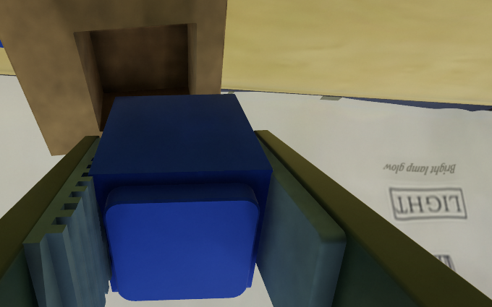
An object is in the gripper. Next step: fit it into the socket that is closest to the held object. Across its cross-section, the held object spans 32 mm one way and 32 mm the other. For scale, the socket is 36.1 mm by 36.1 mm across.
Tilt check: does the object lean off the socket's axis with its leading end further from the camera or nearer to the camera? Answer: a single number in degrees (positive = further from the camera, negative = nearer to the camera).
13
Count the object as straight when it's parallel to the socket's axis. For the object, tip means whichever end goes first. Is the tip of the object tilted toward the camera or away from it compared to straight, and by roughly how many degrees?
Away from the camera, 13°
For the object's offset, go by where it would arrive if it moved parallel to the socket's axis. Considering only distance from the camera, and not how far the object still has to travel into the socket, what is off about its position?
It is too far from the camera
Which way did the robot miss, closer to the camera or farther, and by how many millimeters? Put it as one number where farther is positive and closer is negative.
+6.0 mm
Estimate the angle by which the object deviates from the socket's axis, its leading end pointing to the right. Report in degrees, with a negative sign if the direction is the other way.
3
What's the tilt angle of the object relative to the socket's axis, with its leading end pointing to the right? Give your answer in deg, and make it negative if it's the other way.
3
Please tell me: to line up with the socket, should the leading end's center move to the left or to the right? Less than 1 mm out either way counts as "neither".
left
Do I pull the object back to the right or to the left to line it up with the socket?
left
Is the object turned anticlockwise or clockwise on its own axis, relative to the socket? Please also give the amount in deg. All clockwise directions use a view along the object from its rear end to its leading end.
2 degrees clockwise
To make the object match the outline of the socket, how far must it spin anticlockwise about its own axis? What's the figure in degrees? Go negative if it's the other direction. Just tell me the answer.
2
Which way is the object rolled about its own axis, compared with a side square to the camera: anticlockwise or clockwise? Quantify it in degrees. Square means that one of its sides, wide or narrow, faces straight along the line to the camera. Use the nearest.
2 degrees clockwise
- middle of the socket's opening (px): (142, 83)
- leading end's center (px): (176, 148)
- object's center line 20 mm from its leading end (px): (178, 187)
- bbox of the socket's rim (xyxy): [72, 22, 196, 131]
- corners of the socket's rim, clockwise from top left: (72, 32), (196, 22), (195, 123), (99, 131)
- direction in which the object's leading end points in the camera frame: [-0.03, -0.59, 0.80]
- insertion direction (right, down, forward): [-0.09, -0.76, 0.65]
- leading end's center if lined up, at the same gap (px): (144, 134)
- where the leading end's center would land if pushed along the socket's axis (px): (169, 97)
